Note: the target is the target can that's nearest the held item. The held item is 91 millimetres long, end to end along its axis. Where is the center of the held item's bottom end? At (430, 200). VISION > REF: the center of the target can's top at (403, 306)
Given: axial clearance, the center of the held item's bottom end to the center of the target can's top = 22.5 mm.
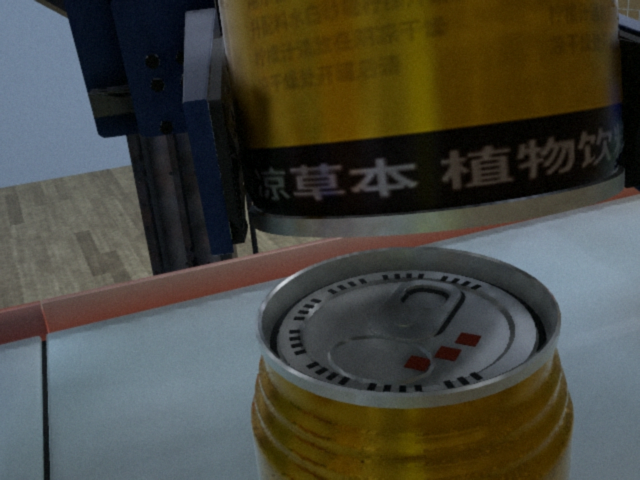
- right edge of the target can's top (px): (559, 302)
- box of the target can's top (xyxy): [255, 245, 562, 395]
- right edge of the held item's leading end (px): (617, 180)
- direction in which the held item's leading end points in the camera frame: [0.12, 0.98, 0.17]
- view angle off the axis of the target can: 61°
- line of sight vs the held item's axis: 82°
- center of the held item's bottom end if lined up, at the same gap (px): (399, 198)
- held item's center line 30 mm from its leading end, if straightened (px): (426, 29)
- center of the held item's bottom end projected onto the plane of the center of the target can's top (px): (432, 308)

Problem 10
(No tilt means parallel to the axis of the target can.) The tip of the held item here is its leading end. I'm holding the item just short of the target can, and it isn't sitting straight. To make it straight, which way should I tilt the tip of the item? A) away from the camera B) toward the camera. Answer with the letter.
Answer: A

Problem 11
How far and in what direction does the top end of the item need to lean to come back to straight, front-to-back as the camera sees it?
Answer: 12° toward the camera

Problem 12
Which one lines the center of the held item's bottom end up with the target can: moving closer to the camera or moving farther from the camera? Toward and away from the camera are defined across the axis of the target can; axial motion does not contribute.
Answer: farther

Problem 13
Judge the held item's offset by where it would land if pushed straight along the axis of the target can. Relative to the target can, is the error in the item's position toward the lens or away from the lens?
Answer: Toward the lens

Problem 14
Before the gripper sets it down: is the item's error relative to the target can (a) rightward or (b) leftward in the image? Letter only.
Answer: a

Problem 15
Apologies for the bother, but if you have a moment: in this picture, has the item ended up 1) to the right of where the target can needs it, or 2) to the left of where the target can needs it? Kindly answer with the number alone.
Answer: 1

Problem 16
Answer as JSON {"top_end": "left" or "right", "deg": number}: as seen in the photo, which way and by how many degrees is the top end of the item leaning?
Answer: {"top_end": "left", "deg": 4}
